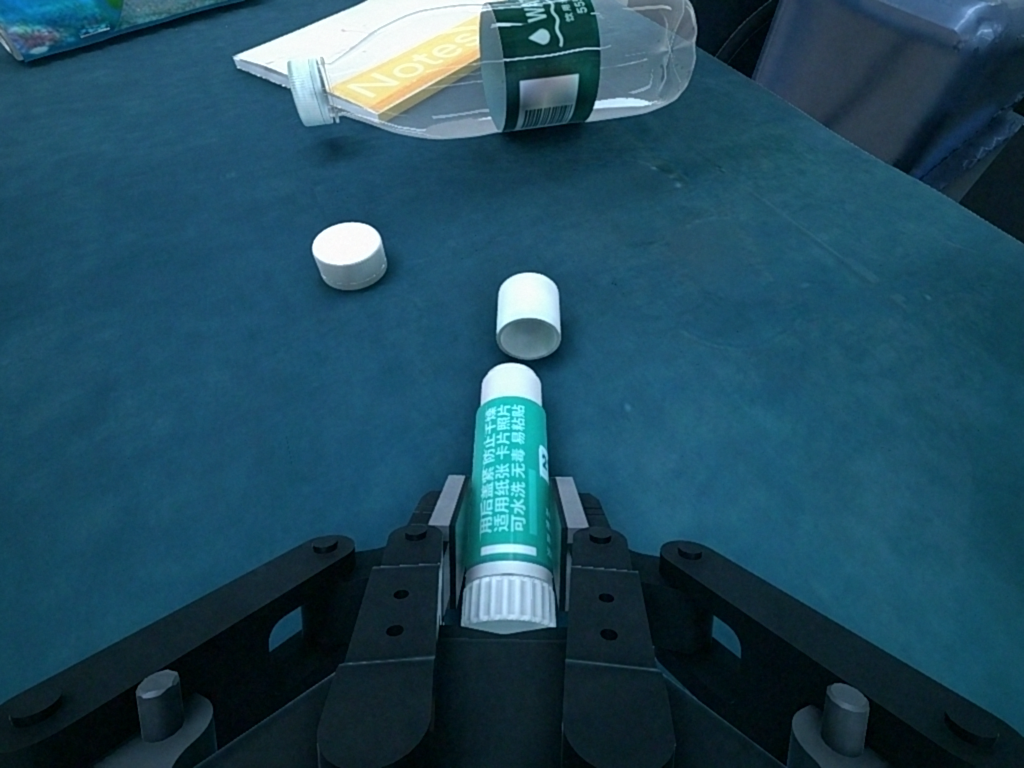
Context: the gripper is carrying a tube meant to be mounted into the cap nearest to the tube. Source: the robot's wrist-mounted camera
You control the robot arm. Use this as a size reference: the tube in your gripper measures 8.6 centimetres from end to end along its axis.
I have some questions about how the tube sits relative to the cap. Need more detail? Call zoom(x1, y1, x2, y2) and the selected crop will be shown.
zoom(260, 250, 640, 630)
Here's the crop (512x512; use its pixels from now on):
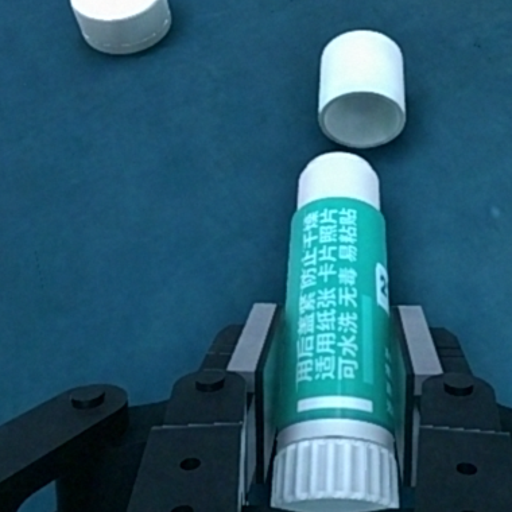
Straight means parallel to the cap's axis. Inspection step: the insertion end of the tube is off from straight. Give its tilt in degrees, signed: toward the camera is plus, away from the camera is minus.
-4°
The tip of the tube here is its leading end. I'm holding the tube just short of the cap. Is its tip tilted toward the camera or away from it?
Away from the camera.
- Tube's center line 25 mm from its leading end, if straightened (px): [336, 255]
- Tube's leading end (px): [338, 175]
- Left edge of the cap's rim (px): [324, 120]
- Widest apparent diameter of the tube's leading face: 68 px
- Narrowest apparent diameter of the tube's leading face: 44 px
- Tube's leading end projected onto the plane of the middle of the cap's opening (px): [340, 121]
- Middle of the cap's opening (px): [361, 121]
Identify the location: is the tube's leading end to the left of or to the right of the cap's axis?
Left
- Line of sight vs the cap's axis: 49 deg
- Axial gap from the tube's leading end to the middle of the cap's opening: 19.4 mm
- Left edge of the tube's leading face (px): [304, 175]
